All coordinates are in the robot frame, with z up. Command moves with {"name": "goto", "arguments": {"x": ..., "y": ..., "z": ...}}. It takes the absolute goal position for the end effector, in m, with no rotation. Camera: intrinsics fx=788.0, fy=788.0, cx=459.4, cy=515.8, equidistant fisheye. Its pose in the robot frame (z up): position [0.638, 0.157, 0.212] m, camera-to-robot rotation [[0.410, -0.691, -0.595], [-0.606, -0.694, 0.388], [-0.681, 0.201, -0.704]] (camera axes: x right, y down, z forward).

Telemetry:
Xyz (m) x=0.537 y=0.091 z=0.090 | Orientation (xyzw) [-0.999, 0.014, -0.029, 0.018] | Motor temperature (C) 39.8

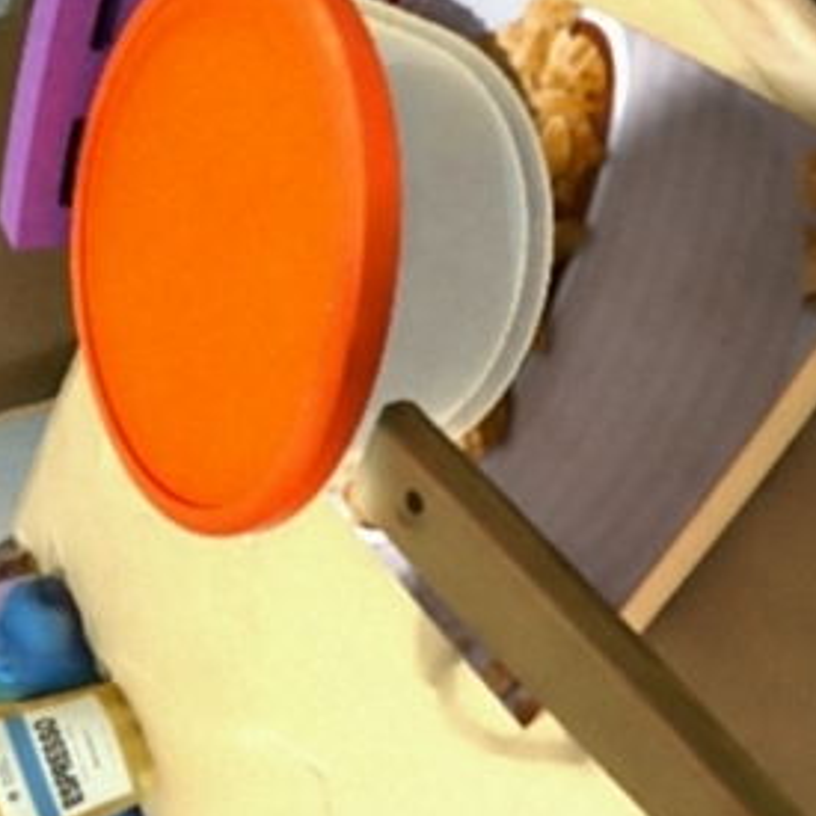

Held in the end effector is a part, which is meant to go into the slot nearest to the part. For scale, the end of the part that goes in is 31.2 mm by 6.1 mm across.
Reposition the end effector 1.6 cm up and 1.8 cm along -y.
{"name": "goto", "arguments": {"x": 0.537, "y": 0.073, "z": 0.106}}
